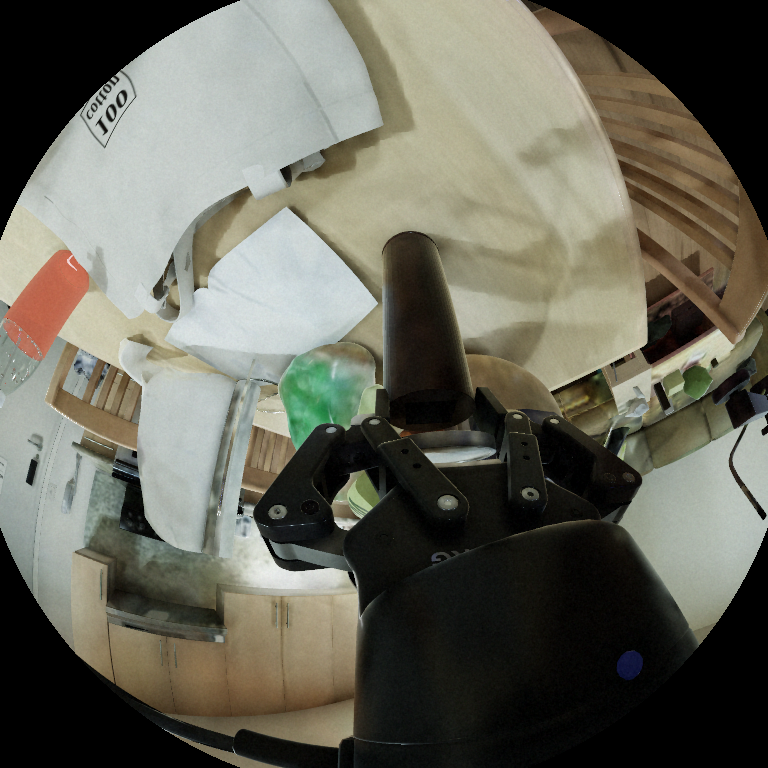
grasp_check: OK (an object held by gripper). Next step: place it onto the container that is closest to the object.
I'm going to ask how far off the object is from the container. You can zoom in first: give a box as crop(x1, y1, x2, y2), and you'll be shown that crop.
crop(320, 310, 510, 500)
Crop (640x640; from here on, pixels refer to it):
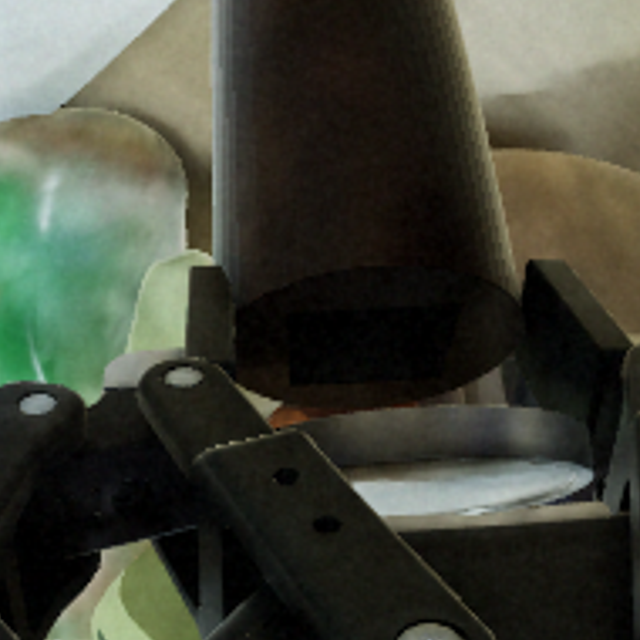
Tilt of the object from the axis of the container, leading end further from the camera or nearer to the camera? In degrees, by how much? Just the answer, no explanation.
7.6° nearer
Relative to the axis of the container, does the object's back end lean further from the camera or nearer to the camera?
further
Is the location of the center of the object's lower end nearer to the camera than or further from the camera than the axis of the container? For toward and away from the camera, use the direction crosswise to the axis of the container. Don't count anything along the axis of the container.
nearer
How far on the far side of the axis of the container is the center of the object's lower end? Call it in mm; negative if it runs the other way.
-9
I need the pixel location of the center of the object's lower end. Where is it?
(407, 453)
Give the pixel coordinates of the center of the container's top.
(370, 348)
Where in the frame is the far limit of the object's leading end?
(408, 486)
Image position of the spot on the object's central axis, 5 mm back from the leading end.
(409, 485)
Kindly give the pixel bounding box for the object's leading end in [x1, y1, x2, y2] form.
[224, 404, 589, 487]
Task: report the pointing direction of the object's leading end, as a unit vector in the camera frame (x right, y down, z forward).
[0.00, -0.91, 0.42]
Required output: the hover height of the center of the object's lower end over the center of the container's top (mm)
23
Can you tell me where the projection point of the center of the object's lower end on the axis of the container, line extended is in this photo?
(381, 475)
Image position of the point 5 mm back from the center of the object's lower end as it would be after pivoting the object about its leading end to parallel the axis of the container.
(410, 484)
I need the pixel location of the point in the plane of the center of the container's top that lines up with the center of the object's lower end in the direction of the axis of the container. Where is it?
(393, 320)
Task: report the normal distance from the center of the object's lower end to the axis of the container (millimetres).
10
